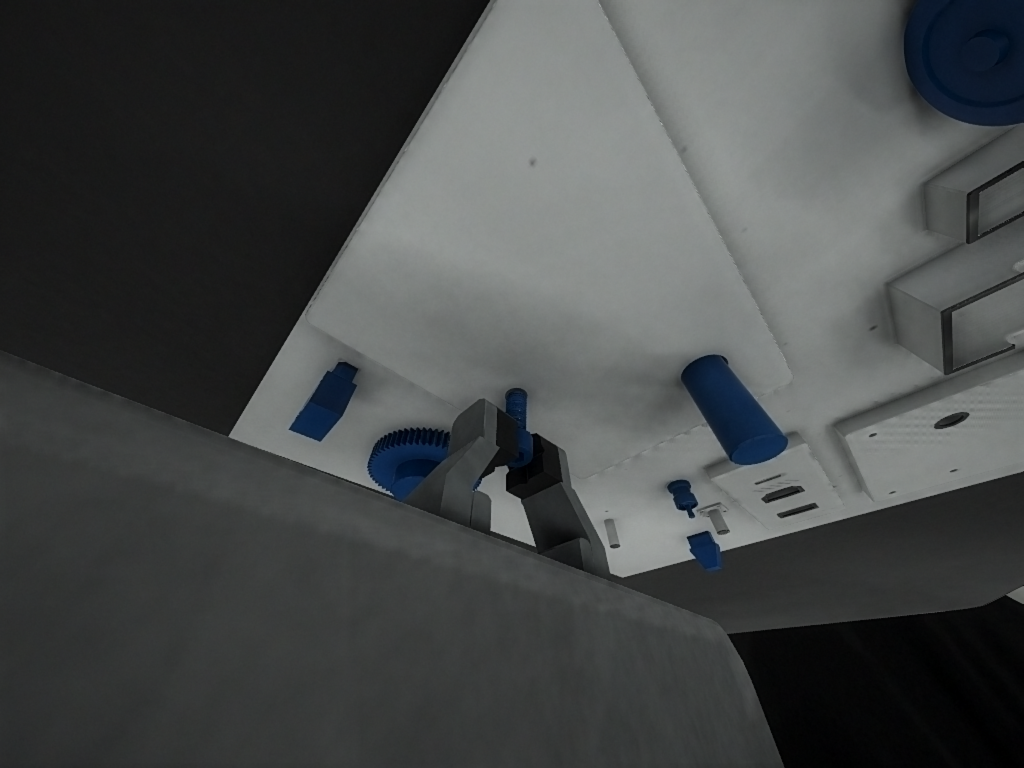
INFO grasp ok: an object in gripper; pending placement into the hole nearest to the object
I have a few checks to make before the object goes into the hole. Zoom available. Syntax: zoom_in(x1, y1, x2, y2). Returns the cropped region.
zoom_in(450, 360, 550, 460)
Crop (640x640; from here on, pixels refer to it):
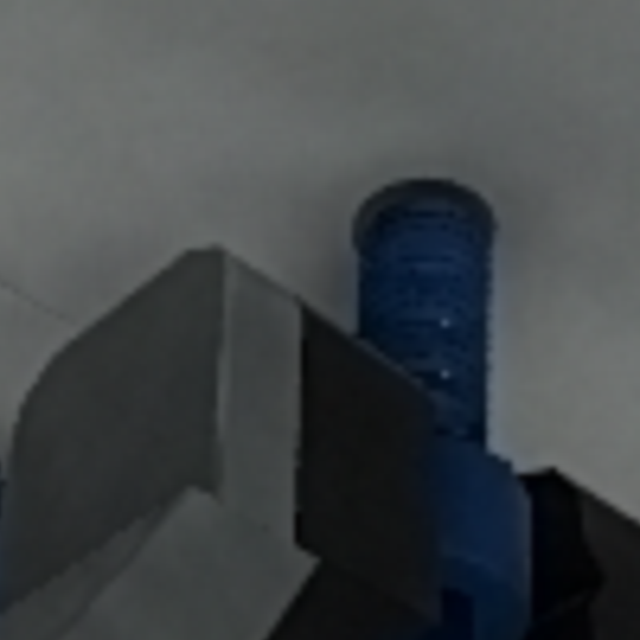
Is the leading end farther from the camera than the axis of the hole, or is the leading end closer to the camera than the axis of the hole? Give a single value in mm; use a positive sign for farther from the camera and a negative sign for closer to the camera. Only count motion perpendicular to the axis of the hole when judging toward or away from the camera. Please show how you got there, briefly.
Leading end at [426, 241], hole at [423, 231]
Gap along the axis ≈ 0.9 mm
Pushed straight in, it lands at [426, 231]
Its miss has a component of 0.1 px farther from the camera
Scale that way ≈ 10.94 px/mm
Offset = 0.1 / 10.94 = 0.0 mm
So: 0.0
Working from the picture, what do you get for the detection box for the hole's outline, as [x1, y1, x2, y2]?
[353, 181, 494, 278]
